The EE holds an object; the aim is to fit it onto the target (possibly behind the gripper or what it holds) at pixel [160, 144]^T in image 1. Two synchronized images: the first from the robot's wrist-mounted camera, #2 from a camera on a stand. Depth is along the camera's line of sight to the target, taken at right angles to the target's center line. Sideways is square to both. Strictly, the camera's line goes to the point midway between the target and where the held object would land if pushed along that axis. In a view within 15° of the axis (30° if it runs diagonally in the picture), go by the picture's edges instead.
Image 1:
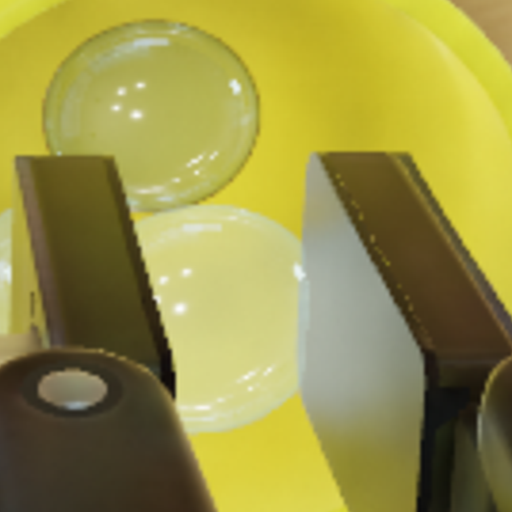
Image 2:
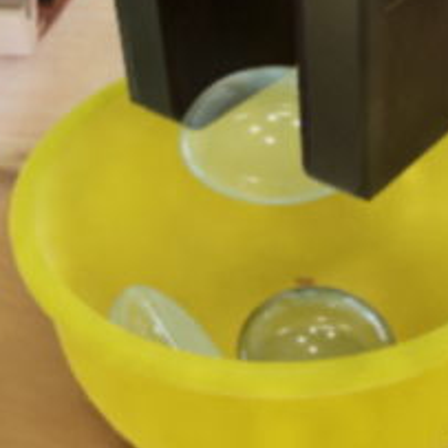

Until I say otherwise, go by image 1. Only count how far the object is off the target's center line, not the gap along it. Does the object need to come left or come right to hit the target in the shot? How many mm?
Right, 1.8 mm

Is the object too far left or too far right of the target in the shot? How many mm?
Left, 1.8 mm

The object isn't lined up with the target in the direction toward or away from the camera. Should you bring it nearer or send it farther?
Nearer

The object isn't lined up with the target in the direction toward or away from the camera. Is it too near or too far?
Too far
